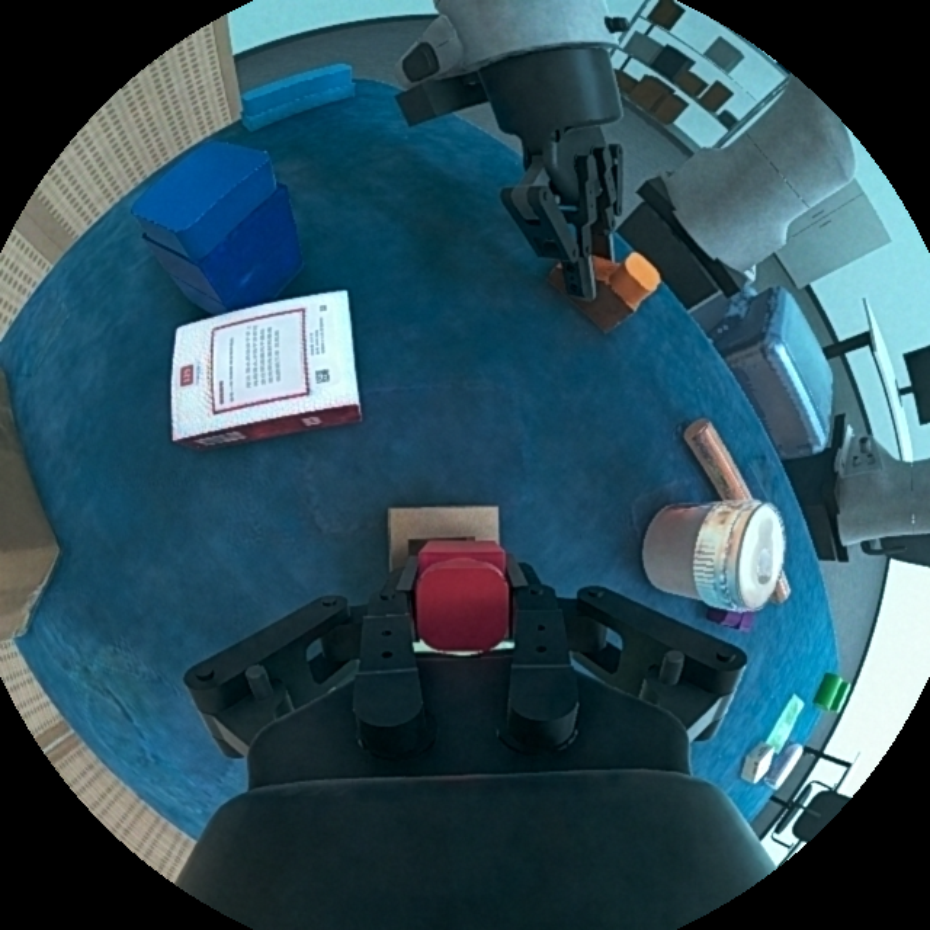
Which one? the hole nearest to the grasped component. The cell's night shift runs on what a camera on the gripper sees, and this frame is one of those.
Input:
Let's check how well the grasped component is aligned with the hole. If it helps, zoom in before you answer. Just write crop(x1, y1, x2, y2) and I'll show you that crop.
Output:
crop(380, 470, 590, 680)
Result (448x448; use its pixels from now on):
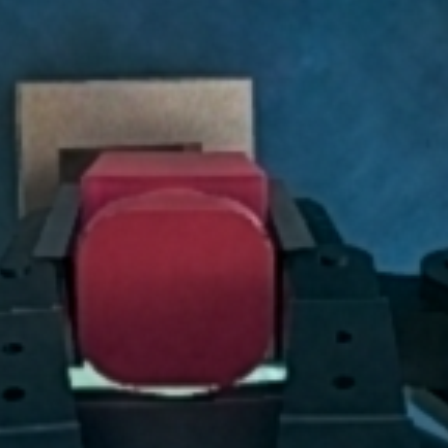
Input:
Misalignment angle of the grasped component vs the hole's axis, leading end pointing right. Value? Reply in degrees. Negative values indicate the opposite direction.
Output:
13
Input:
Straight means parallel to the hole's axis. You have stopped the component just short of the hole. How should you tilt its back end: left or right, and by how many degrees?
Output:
Right, 13°
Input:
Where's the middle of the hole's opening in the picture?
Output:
(133, 217)
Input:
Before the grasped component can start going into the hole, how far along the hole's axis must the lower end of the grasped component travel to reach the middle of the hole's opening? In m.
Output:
Hard to tell when looking along the axis: roughly 0.000 to 0.010 m. A side view would settle it.
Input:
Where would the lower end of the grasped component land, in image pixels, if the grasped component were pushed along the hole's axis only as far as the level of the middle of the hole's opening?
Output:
(170, 219)
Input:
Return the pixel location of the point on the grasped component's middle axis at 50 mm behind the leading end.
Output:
(174, 285)
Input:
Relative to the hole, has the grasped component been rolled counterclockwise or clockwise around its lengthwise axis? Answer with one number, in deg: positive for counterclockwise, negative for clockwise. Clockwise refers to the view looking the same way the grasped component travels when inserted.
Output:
-1
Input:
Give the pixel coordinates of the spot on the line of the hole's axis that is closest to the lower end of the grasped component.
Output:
(136, 220)
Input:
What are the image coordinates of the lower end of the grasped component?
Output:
(174, 222)
